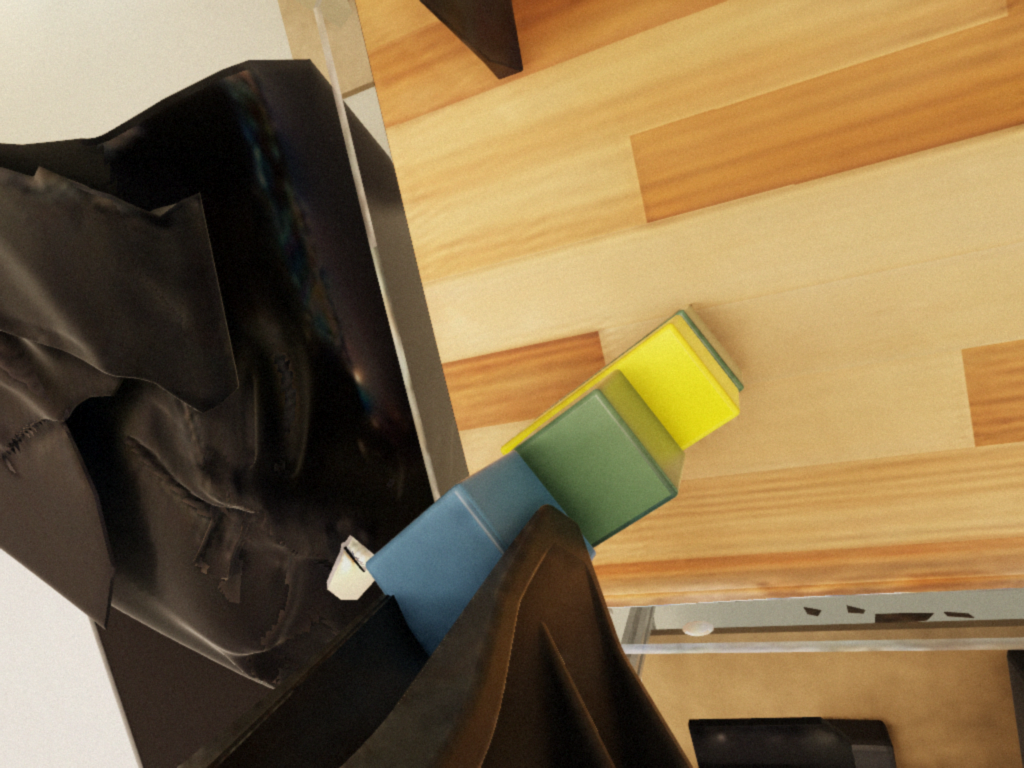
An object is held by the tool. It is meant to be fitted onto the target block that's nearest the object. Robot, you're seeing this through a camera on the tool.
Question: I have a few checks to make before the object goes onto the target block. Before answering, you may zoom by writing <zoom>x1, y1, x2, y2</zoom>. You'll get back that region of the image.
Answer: <zoom>240, 238, 770, 768</zoom>
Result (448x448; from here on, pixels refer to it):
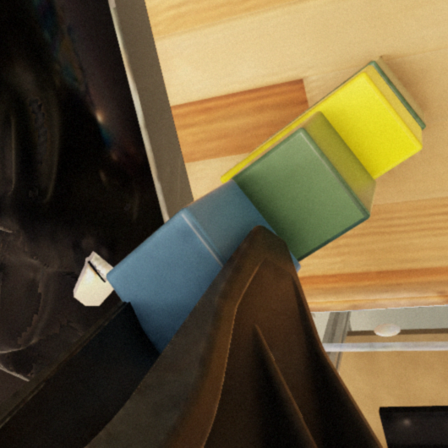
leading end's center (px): (229, 250)
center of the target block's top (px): (292, 202)
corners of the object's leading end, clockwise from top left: (163, 236), (233, 176), (303, 265), (226, 320)
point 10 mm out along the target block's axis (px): (283, 215)
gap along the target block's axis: 4.1 mm
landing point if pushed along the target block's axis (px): (234, 244)
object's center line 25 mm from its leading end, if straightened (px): (194, 296)
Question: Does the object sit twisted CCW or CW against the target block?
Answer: It sits twisted 4° CCW.
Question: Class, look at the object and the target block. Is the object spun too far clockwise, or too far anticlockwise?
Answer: anticlockwise
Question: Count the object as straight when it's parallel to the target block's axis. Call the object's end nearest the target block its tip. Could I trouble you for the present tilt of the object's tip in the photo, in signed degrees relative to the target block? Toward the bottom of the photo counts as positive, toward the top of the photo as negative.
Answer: +3°
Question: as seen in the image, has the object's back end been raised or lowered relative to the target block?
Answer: it's been raised.
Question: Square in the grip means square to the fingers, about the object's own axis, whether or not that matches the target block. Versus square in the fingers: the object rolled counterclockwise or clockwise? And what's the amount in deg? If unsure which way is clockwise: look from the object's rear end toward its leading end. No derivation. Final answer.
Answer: counterclockwise, 13°
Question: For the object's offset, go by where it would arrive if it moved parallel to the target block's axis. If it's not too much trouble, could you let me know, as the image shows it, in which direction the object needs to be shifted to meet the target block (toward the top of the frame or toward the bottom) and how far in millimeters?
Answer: Toward the top of the frame, 14.4 mm
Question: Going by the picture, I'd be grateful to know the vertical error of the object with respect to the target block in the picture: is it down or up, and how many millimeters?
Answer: Down, 14.4 mm
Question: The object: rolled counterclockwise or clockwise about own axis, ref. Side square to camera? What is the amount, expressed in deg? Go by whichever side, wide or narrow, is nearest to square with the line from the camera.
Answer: clockwise, 4°
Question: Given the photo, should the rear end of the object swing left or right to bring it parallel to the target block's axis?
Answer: right
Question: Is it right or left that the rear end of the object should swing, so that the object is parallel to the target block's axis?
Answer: right
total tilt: 5°
